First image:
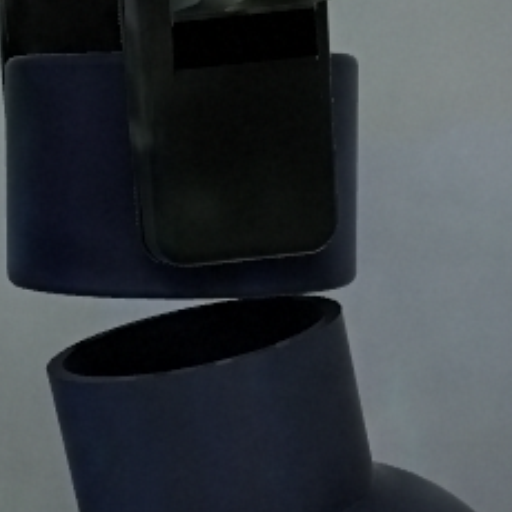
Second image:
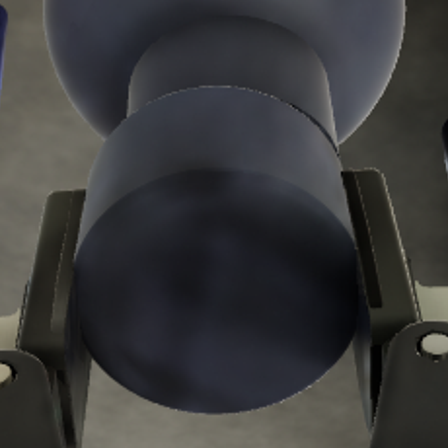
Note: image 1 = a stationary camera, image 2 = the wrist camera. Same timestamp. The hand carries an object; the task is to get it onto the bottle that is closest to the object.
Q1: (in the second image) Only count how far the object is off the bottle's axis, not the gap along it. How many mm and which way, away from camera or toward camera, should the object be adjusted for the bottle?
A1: 0.9 mm away from the camera.
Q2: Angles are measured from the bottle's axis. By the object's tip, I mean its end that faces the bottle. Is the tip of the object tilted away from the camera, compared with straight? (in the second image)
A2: Yes
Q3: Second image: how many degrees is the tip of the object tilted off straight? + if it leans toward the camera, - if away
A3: -12.7°
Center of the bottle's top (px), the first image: (192, 336)
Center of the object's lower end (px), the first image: (180, 282)
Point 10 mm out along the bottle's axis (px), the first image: (175, 256)
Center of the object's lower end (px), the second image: (217, 199)
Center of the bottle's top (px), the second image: (232, 176)
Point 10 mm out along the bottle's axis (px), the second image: (234, 219)
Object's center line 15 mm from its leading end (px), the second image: (217, 252)
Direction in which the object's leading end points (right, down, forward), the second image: [-0.03, -0.40, 0.91]
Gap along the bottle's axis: 6.2 mm
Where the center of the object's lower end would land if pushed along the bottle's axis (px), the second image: (216, 173)
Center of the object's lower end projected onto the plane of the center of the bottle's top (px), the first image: (191, 331)
